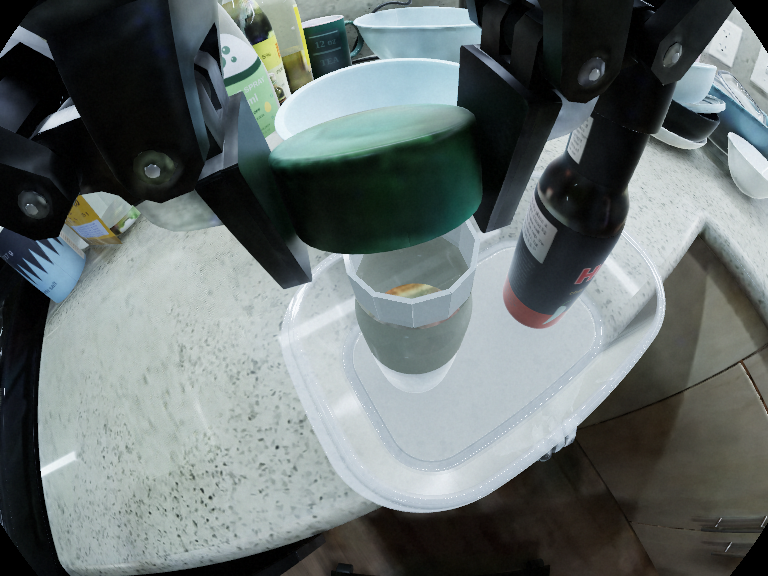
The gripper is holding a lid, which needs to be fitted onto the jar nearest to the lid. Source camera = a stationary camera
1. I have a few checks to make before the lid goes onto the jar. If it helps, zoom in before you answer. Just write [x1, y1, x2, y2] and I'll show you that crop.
[180, 80, 550, 450]
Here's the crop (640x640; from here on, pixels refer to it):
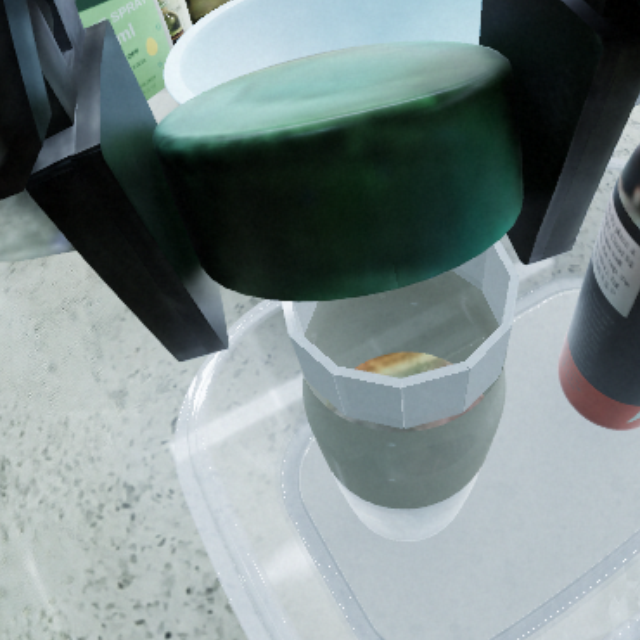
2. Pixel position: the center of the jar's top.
(398, 279)
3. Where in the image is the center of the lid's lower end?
(357, 207)
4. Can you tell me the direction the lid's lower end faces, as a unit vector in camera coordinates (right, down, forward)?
[0.19, 0.72, 0.66]
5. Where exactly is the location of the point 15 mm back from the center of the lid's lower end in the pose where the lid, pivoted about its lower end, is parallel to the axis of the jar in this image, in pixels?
(342, 107)
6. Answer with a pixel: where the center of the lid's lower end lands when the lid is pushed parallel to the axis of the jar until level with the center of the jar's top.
(369, 289)
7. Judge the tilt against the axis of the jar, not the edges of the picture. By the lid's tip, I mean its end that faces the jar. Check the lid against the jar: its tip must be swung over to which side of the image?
Left
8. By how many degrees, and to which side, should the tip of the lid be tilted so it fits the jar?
4.2° to the left
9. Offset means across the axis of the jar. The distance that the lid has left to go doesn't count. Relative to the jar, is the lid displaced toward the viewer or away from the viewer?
Toward the viewer
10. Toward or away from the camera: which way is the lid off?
Toward the camera
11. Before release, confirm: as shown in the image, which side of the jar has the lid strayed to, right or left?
Left
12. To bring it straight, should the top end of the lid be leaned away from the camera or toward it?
Lean it 15.9 degrees toward the camera.
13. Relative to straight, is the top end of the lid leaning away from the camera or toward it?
It leans 15.9 degrees away from the camera.
